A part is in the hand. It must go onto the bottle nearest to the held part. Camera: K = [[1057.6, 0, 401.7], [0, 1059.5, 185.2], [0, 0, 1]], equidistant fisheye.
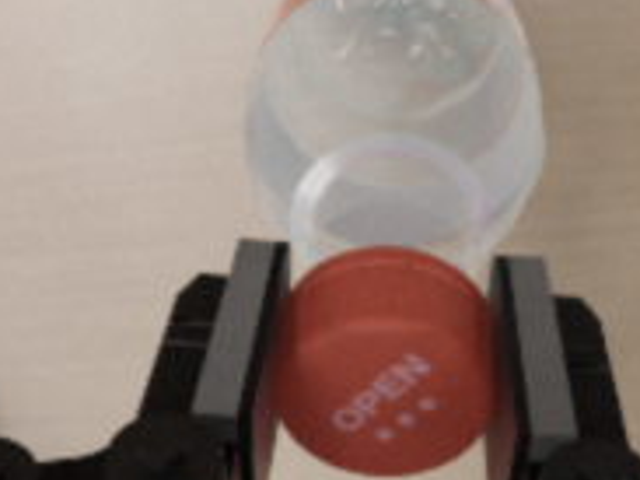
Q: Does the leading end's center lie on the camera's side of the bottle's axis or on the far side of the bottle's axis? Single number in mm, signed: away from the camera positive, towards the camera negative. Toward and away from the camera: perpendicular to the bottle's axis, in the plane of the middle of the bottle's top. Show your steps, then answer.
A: Leading end at [387, 331], bottle at [390, 229]
Gap along the axis ≈ 25.4 mm
Pushed straight on, it lands at [389, 240]
Its miss has a component of 10.6 px away from the camera
Scale that way ≈ 5.58 px/mm
Offset = 10.6 / 5.58 = 1.9 mm
Answer: 1.9
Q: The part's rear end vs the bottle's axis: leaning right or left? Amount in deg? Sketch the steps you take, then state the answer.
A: Leading end at [387, 331]
10 mm back along its center line: [384, 381]
If it were straight, that would be at [385, 375]
The difference has a component of 1.2 px left
At about 7.76 px/mm, that's 1.2 / 7.76 = 0.2 mm
Its rear end leans asin(0.2 / 10) = 1° that way, so its leading end points right
Answer: 1 degree left
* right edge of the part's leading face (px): [492, 334]
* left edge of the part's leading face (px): [281, 326]
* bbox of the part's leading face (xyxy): [282, 245, 492, 407]
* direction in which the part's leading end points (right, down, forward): [0.02, -0.53, 0.85]
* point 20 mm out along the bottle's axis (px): [389, 298]
